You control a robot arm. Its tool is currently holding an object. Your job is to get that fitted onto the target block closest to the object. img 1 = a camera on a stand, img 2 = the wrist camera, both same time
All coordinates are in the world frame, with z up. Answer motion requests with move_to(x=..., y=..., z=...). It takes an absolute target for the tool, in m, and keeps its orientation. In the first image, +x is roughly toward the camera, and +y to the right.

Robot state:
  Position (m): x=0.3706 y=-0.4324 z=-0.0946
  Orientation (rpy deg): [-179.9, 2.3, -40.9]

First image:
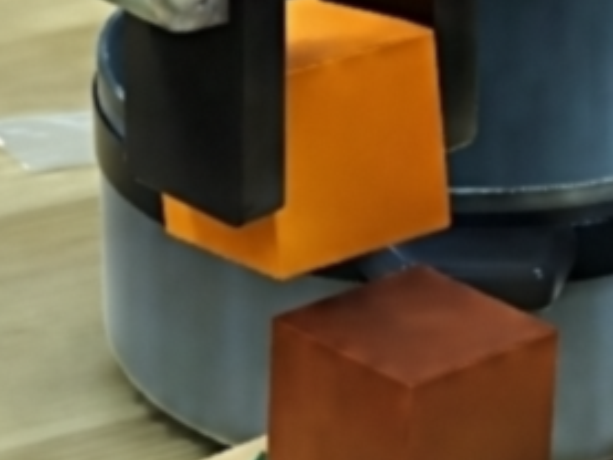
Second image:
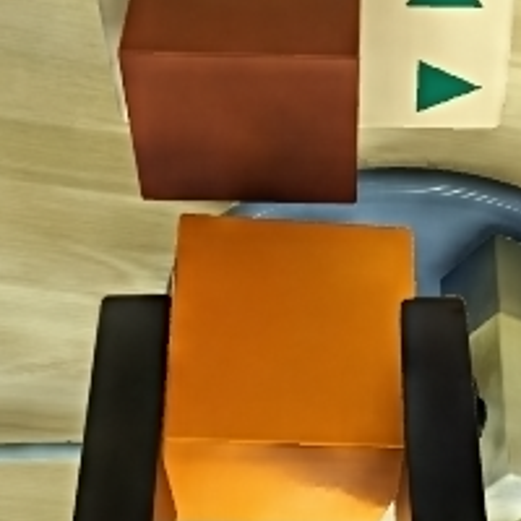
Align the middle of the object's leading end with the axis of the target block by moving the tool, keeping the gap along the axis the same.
move_to(x=0.3763, y=-0.4182, z=-0.0946)
